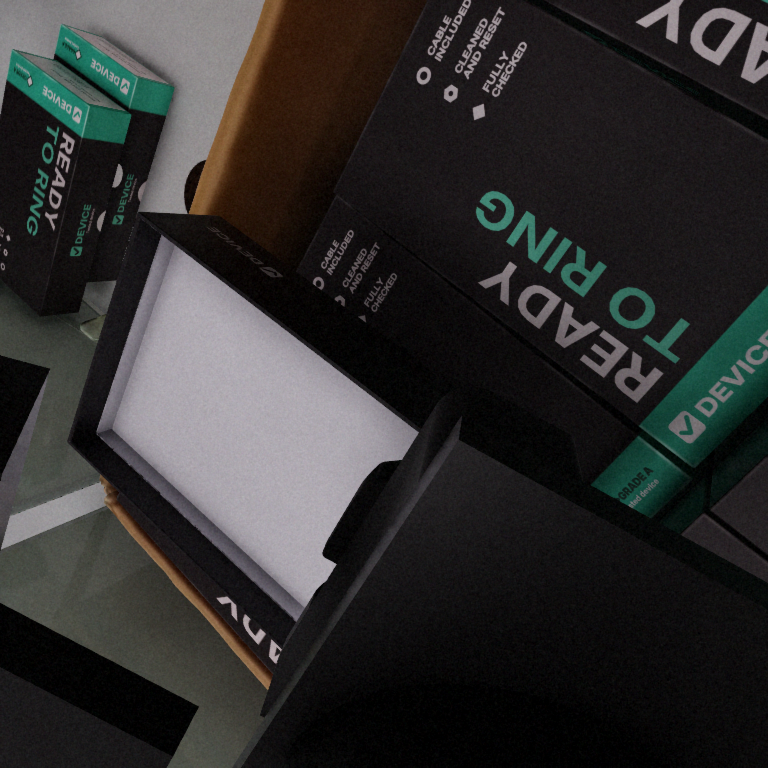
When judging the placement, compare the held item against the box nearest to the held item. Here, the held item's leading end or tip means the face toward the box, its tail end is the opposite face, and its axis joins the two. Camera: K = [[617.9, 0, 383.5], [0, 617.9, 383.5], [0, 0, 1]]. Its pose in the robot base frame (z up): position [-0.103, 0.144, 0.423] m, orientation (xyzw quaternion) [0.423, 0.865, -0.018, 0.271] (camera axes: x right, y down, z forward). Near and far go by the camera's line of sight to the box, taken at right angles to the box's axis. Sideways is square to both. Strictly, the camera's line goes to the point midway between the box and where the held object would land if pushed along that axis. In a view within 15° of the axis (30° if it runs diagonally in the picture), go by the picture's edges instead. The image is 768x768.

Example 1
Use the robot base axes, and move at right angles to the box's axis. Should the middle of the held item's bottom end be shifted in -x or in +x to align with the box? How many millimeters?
-x, 3 mm
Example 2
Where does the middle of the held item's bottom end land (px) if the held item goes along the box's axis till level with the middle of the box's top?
(436, 420)
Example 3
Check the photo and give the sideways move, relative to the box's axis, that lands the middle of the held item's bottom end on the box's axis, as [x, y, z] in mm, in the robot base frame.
[-3.2, -4.4, 0.0]
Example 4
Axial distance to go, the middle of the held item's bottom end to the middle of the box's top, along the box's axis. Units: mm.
72 mm
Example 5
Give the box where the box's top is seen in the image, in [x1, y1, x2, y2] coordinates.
[247, 191, 695, 631]
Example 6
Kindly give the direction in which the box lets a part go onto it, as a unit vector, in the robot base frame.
[0.00, 0.00, -1.00]
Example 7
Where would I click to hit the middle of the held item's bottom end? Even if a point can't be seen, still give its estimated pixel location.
(355, 469)
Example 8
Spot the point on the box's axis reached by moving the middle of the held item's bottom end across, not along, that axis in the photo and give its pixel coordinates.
(351, 455)
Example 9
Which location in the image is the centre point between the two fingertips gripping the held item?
(493, 462)
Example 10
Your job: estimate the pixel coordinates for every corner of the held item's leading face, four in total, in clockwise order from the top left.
(219, 214), (678, 548), (498, 736), (144, 417)
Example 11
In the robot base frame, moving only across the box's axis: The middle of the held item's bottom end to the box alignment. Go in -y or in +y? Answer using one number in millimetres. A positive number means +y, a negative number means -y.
-4
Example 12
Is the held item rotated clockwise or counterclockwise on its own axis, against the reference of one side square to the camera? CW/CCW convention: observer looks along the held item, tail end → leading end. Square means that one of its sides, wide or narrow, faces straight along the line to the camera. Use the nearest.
counterclockwise
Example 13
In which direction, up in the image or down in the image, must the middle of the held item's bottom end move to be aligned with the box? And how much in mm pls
up, 5 mm
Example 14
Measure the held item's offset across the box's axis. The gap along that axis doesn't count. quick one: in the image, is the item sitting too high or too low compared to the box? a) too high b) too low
b
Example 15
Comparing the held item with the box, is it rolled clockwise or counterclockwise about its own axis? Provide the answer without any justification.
counterclockwise
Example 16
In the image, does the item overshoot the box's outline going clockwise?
No.
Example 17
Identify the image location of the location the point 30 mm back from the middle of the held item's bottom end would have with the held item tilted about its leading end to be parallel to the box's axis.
(307, 498)
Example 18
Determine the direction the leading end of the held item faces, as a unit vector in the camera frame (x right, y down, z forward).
[0.46, -0.20, 0.87]
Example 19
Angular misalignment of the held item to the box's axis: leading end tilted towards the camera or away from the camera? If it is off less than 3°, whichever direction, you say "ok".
ok
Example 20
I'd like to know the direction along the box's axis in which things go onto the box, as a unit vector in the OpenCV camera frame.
[0.48, -0.20, 0.85]
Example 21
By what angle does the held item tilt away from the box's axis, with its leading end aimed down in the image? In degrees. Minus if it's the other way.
-1
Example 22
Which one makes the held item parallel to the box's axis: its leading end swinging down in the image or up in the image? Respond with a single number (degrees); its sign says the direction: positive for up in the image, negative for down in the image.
-1
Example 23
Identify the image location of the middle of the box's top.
(432, 409)
